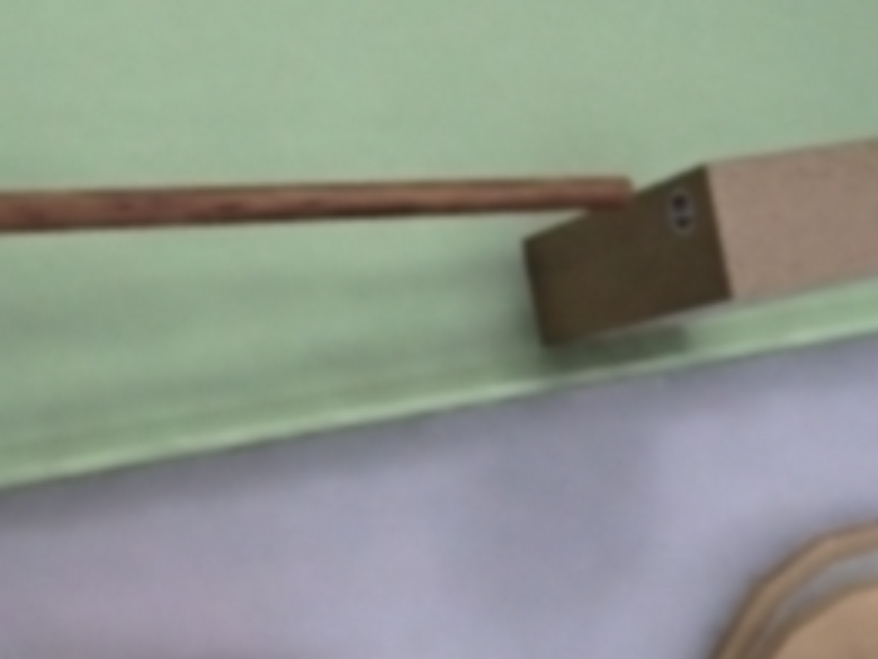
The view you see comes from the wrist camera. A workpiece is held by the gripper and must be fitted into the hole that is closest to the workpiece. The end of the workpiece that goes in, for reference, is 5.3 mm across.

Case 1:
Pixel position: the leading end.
(628, 192)
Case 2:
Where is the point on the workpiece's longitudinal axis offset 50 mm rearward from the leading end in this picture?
(320, 202)
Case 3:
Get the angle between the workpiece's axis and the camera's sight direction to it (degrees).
61 degrees
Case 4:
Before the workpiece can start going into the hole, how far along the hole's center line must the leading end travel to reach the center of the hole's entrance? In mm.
13.7 mm
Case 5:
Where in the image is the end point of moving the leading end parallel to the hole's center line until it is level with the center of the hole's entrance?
(705, 180)
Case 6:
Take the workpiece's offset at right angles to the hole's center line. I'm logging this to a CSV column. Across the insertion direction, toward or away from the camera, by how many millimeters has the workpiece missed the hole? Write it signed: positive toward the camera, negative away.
8.6
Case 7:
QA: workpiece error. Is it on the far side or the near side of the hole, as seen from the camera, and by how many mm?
Near side, 8.6 mm
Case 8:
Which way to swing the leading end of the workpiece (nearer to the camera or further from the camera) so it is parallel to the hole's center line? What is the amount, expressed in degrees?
nearer, 1 degree
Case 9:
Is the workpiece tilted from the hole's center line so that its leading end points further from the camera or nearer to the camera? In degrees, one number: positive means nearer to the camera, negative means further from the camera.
-1
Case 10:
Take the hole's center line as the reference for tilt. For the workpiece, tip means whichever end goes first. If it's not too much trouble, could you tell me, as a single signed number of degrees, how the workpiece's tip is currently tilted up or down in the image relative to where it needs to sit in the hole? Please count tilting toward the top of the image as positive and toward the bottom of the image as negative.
-6°
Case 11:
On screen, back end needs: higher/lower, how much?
Lower, 6°
